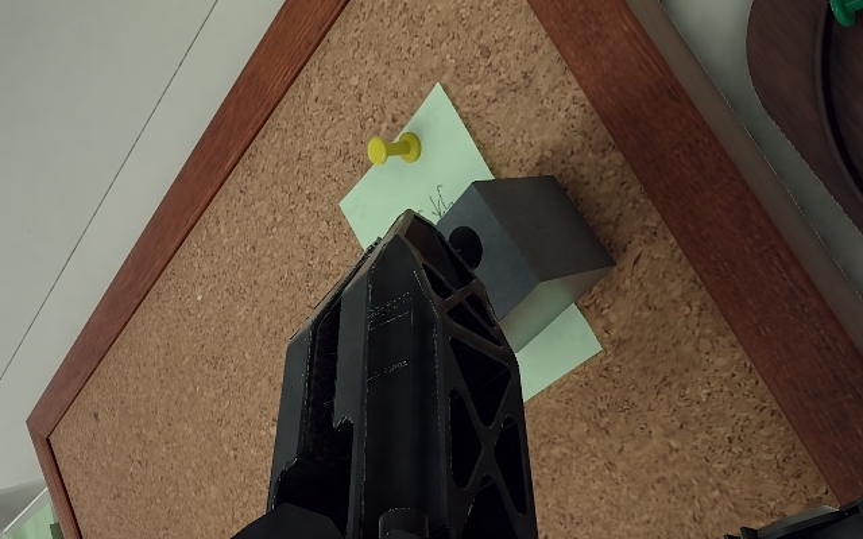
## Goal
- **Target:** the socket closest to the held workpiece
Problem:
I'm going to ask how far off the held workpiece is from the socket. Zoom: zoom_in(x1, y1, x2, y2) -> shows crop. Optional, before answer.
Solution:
zoom_in(370, 190, 510, 330)
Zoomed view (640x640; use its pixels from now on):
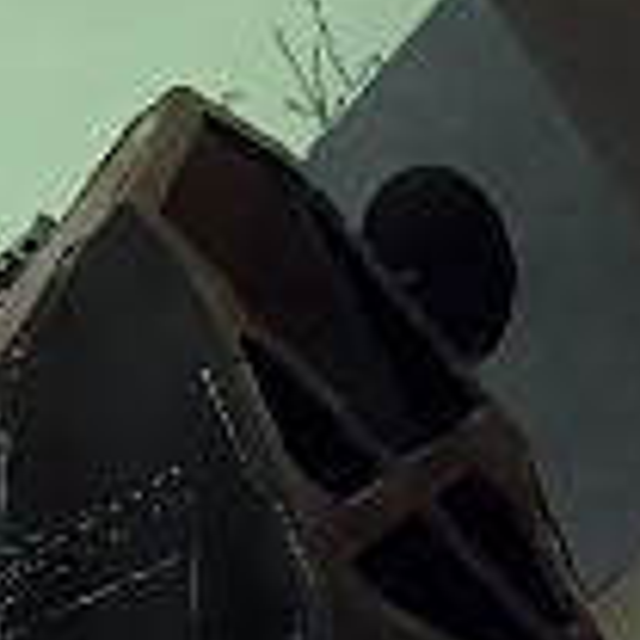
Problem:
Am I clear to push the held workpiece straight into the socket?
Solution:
No. Swing the held workpiece's tail end 3° toward the top of the picture and 9° away from the viewer, pivoting on its leading end. Then push it straight in.
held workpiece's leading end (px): (417, 274)
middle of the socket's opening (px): (434, 270)
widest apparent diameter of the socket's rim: 214 px
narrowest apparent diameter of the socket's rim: 157 px
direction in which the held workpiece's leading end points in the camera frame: [0.57, -0.15, 0.81]
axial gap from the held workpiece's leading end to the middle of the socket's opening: 1.0 mm
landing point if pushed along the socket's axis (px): (431, 271)
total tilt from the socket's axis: 10°
